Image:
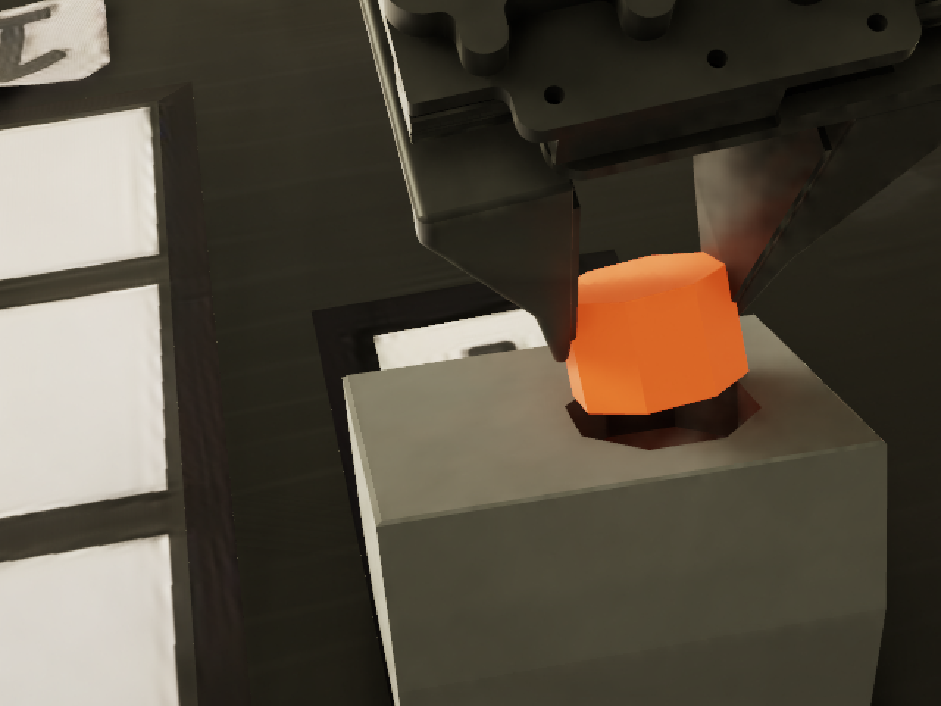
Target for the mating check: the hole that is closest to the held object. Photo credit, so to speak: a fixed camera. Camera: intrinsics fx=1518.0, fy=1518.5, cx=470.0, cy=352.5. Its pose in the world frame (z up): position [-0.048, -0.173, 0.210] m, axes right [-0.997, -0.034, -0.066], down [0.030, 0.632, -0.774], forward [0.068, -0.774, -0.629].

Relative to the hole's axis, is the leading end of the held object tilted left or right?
Right

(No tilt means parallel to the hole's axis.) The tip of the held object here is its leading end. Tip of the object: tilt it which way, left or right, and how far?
8° to the left

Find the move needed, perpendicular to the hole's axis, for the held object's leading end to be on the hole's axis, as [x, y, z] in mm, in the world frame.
[0.0, 1.4, 0.4]

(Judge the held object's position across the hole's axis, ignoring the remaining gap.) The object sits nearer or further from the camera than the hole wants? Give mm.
Further, 1 mm.

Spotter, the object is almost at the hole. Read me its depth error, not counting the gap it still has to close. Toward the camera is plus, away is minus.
-1 mm

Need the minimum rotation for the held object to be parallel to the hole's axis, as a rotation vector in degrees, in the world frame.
[-6, -7, -2]

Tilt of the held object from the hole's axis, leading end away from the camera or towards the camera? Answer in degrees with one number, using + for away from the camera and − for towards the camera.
-6

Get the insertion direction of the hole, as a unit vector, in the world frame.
[-0.04, 0.30, -0.95]
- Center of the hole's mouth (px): [661, 407]
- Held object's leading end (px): [659, 384]
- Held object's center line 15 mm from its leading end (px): [643, 304]
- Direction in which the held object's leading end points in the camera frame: [0.22, 0.94, 0.25]
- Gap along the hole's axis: 4 mm
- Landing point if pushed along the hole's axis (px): [660, 403]
